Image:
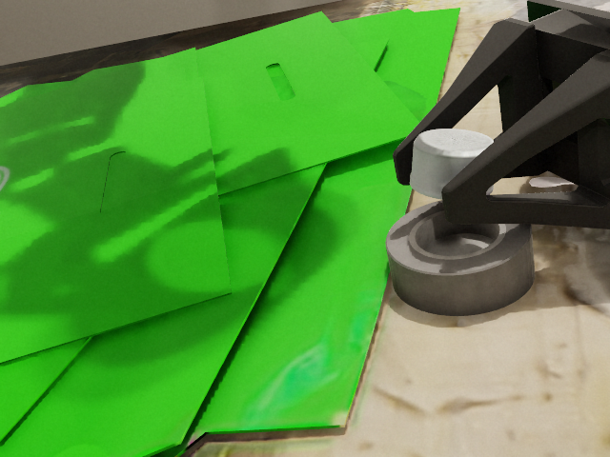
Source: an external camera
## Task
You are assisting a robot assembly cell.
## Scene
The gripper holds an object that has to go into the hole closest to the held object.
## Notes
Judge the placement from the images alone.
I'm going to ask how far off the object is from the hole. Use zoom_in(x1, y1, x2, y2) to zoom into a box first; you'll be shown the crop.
zoom_in(360, 110, 550, 300)
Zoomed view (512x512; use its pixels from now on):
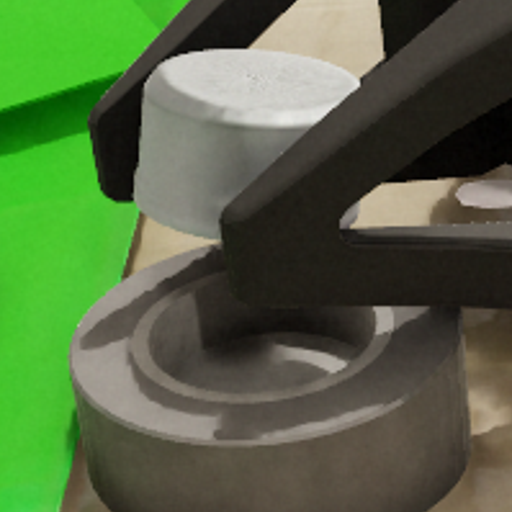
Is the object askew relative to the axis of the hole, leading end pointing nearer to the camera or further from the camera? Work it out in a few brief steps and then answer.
If it were straight, the object would be seen about 62° from end-on
It's seen about 69° from end-on
Its tail end leans 69 - 62 = 7° further from the camera, so its leading end points nearer to the camera
Final answer: nearer
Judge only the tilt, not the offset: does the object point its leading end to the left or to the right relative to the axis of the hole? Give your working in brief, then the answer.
Leading end at (245,201)
10 mm back along its center line: (251,135)
If it were straight, that would be at (237,139)
The difference has a component of 14.8 px to the right
At about 7.31 px/mm, that's 14.8 / 7.31 = 2.0 mm
Its tail end leans asin(2.0 / 10) = 12° that way, so its leading end points to the left
Final answer: left
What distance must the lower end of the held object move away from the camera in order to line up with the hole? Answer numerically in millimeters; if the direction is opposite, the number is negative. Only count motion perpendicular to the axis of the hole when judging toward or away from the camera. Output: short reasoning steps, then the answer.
Leading end at (245,201), hole at (260,330)
Gap along the axis ≈ 18.5 mm
Pushed straight in, it lands at (259,312)
Its miss has a component of 17.3 px further from the camera
Scale that way ≈ 3.61 px/mm
Offset = 17.3 / 3.61 = 4.8 mm
Final answer: -4.8
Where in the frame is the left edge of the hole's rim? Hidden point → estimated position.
(147,344)
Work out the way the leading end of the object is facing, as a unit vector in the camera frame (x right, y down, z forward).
[-0.01, 0.91, 0.42]
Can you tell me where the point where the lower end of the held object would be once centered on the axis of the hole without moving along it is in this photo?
(246,218)
